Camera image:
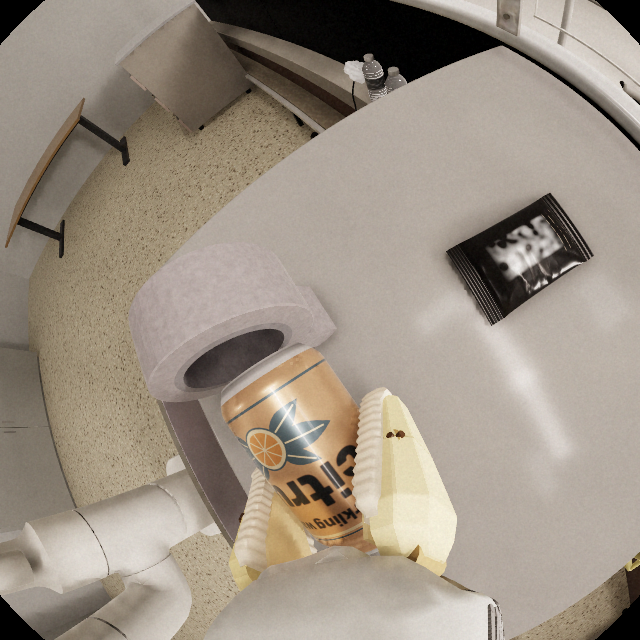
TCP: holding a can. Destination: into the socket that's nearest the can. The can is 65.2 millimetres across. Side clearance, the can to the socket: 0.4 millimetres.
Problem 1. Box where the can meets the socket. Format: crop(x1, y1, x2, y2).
crop(40, 300, 380, 640)
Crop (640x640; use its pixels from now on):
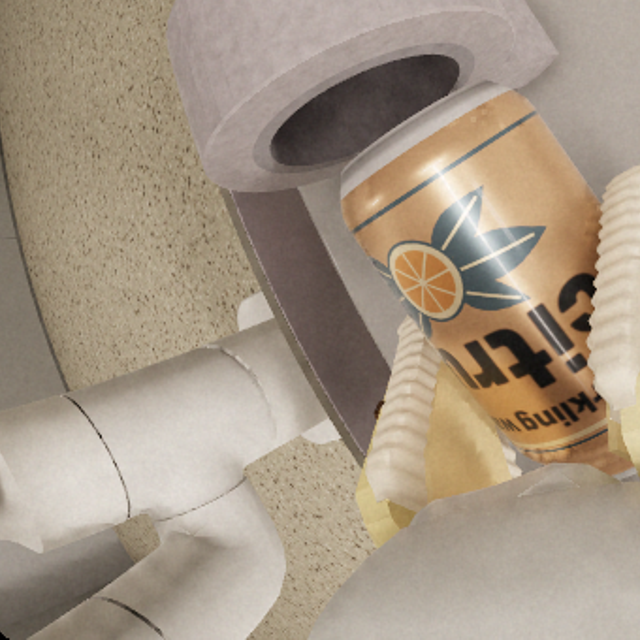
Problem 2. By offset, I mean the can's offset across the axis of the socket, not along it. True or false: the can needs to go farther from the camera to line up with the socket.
True
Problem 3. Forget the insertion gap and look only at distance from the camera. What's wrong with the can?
Too close to the camera.
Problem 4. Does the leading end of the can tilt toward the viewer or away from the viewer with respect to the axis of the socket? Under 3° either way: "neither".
Toward
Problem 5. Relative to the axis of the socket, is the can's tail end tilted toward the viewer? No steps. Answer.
No
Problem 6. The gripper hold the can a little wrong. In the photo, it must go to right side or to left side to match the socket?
Left side
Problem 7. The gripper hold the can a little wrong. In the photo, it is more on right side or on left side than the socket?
Right side
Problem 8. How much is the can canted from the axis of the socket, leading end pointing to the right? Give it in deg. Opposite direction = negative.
-5
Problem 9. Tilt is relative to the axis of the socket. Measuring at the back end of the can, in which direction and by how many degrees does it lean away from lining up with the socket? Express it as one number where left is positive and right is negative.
-5°
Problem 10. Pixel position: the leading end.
[415, 128]
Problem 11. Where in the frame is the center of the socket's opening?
[367, 115]
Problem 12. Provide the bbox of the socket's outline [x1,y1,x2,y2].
[269, 54, 459, 166]
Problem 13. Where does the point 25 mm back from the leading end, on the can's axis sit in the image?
[462, 198]
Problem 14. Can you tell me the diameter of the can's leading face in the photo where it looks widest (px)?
180
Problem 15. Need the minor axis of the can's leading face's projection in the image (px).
22
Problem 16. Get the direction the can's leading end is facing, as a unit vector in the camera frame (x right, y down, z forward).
[-0.57, -0.81, 0.14]
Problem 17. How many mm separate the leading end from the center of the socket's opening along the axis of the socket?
12.6 mm
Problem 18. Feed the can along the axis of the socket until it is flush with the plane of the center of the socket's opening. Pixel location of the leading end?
[396, 92]
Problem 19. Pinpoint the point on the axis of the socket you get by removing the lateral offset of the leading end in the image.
[384, 150]
